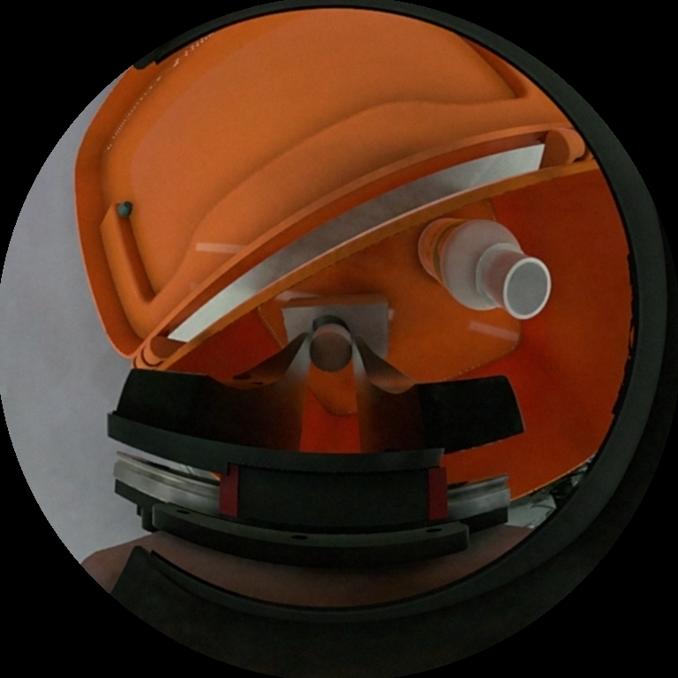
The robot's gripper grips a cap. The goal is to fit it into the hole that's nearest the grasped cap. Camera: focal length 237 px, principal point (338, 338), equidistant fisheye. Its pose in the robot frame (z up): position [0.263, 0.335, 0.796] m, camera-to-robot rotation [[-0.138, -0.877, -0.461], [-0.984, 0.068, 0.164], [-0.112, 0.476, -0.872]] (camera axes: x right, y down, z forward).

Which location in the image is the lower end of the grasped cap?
(331, 343)
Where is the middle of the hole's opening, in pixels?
(329, 333)
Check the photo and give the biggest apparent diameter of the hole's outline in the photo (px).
41
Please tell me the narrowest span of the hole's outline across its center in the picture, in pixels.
36
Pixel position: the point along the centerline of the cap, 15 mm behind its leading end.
(330, 350)
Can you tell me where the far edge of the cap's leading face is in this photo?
(326, 361)
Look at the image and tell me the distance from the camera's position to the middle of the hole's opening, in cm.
16.8 cm
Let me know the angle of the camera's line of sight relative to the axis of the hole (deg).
29
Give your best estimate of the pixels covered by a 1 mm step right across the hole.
1.4
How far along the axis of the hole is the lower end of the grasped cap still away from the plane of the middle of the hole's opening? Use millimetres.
5.1 mm
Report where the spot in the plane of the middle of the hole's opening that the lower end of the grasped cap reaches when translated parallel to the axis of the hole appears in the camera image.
(332, 339)
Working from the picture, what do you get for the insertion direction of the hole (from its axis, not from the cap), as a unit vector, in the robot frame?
[0.00, 0.00, -1.00]
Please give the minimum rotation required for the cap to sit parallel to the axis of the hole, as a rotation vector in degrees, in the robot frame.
[-7, -11, 0]
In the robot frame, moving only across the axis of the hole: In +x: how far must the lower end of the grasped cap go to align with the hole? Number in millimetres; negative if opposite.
5.3
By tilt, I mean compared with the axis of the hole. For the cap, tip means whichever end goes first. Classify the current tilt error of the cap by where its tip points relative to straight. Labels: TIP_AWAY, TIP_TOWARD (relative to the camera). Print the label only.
TIP_AWAY
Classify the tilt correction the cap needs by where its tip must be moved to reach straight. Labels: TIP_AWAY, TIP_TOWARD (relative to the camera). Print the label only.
TIP_TOWARD
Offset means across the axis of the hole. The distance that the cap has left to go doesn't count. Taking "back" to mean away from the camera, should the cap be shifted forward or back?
forward
